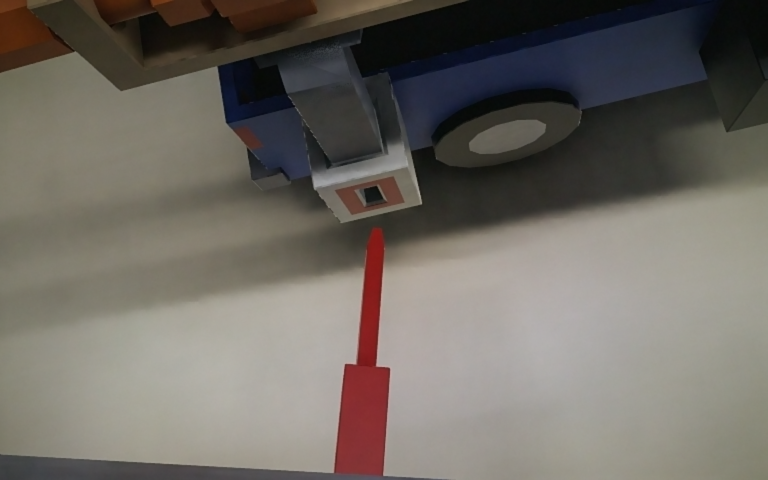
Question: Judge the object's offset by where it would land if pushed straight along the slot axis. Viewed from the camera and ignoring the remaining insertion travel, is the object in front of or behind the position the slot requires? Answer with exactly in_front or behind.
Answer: in_front

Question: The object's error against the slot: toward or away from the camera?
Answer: Toward

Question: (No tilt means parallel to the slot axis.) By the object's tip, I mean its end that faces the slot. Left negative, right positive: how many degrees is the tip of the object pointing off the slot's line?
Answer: 13.9°

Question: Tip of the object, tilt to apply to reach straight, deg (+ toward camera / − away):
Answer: 14.5°

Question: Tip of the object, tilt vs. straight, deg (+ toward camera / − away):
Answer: -14.5°

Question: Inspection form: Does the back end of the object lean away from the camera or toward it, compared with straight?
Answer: The back end leans 14.5° toward the camera.

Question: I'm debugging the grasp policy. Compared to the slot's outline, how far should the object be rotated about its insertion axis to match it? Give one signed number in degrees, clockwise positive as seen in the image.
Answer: -13.7°

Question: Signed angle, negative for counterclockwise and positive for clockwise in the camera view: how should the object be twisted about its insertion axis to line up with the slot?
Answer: -13.7°

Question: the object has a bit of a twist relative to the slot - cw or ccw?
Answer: cw
